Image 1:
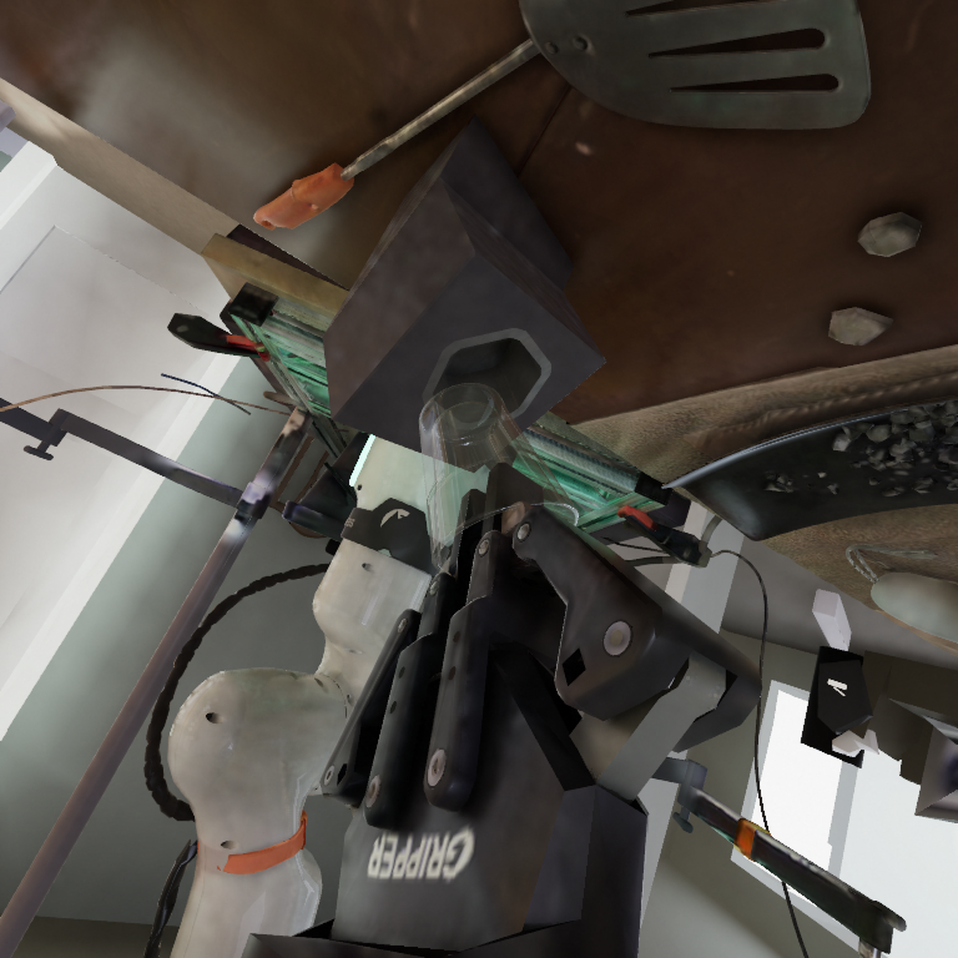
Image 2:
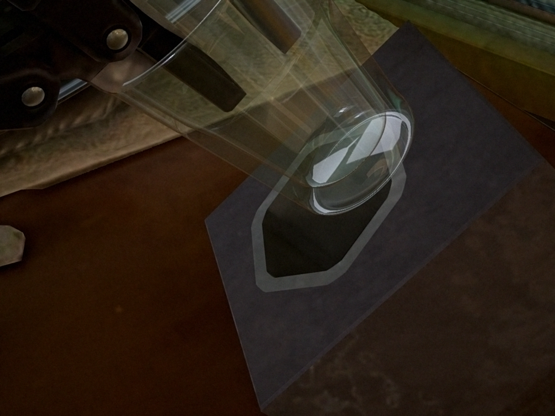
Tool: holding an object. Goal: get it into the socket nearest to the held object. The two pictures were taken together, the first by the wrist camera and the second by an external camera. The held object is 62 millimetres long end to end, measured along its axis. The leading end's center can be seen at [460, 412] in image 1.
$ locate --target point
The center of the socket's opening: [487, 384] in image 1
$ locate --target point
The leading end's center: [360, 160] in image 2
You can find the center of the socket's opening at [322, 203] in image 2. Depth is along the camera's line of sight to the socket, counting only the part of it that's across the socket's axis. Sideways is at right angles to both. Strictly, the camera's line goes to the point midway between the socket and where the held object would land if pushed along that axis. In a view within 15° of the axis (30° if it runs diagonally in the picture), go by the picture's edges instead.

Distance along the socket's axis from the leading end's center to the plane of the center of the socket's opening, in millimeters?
3.5 mm
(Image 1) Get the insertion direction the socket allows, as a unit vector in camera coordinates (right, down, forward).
[-0.25, -0.79, 0.56]
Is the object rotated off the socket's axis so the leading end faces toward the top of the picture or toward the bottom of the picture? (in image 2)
down
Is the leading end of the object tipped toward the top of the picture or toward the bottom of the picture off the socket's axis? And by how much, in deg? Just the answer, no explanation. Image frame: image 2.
2° down
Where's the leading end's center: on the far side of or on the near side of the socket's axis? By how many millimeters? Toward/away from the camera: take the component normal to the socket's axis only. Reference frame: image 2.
5.9 mm to the near side
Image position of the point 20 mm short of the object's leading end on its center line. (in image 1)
[473, 449]
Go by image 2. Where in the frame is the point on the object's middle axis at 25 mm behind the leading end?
[294, 98]
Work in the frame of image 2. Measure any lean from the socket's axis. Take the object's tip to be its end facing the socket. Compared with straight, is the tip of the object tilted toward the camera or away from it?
The tip is tilted 4° toward the camera.
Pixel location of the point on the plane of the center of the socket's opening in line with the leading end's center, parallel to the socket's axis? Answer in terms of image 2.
[369, 167]
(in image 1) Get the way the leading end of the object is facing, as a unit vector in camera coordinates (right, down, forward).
[-0.29, -0.82, 0.50]
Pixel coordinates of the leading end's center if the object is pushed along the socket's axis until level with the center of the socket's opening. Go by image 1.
[458, 406]
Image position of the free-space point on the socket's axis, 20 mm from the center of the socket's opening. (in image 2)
[270, 162]
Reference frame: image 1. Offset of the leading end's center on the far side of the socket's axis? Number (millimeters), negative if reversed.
6.1
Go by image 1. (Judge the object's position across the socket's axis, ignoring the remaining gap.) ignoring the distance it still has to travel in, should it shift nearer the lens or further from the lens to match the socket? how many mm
nearer the lens, 6.1 mm
